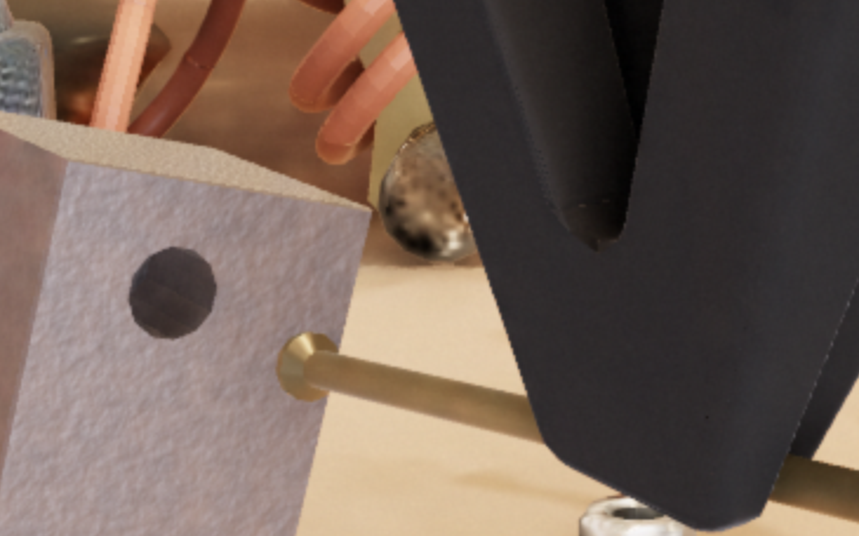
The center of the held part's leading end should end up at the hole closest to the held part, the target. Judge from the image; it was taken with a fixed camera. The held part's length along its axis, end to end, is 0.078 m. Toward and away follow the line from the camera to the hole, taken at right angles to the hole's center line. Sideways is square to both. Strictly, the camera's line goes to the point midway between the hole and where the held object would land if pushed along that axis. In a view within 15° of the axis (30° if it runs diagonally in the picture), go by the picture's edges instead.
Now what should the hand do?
Swing the held part's back end 7.8° toward the bottom of the picture, pivoting on its leading end. Then push it straight in.

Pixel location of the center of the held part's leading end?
(301, 364)

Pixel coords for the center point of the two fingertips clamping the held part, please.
(669, 480)

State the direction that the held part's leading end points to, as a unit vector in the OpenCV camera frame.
[-0.40, -0.14, 0.91]

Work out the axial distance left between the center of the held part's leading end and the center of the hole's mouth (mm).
22.0 mm

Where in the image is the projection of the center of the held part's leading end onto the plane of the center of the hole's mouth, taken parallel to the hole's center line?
(173, 296)

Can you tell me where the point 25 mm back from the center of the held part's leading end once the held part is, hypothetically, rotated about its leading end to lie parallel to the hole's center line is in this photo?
(489, 464)
